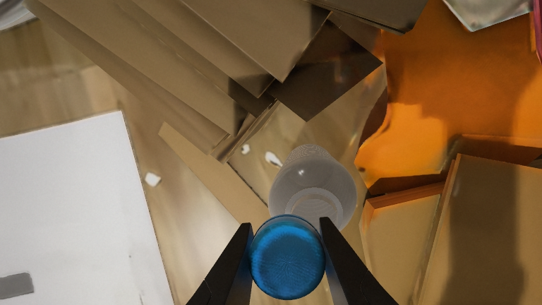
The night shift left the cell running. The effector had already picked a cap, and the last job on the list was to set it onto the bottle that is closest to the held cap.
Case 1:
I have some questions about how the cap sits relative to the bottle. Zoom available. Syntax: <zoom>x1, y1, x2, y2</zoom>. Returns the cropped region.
<zoom>230, 155, 380, 305</zoom>
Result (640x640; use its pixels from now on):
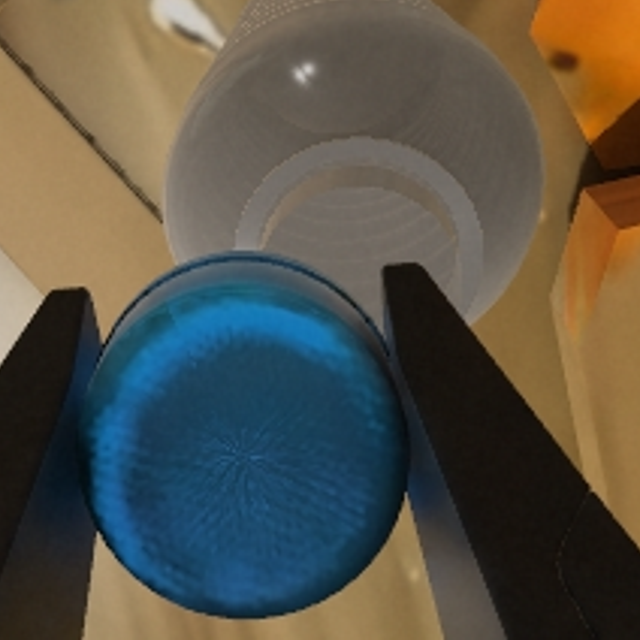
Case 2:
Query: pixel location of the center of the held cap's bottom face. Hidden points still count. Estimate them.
(245, 405)
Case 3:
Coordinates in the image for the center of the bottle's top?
(359, 284)
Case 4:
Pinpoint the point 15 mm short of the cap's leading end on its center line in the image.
(243, 452)
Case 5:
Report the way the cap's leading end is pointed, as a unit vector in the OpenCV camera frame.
[0.07, 0.03, 1.00]
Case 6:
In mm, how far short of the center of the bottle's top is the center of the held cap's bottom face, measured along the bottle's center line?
32.6 mm
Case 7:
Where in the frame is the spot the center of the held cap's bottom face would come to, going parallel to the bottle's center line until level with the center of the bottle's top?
(249, 290)
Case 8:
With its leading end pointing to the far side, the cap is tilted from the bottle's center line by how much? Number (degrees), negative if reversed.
+9
